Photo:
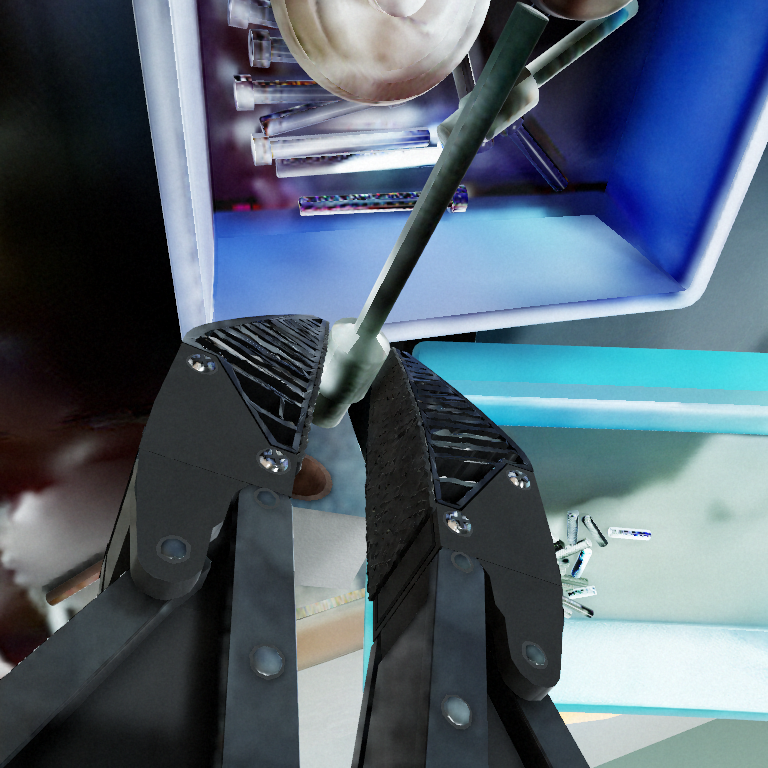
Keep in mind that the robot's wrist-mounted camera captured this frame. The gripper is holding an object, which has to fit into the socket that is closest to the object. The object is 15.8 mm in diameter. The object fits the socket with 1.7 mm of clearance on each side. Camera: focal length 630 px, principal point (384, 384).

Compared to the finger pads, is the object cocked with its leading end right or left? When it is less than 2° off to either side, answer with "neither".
neither
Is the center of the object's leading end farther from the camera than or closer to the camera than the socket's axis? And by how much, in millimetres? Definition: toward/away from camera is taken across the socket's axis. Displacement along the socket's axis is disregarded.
3.3 mm farther
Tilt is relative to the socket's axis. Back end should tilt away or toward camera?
away
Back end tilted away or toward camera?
toward
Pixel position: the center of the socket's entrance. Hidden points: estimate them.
(295, 473)
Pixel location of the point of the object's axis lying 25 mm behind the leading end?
(354, 352)
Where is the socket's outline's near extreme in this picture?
(287, 492)
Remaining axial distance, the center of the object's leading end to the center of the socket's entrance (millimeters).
20.5 mm
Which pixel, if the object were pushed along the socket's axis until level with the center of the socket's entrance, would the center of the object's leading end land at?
(297, 467)
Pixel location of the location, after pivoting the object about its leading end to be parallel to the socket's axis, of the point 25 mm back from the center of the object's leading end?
(356, 339)
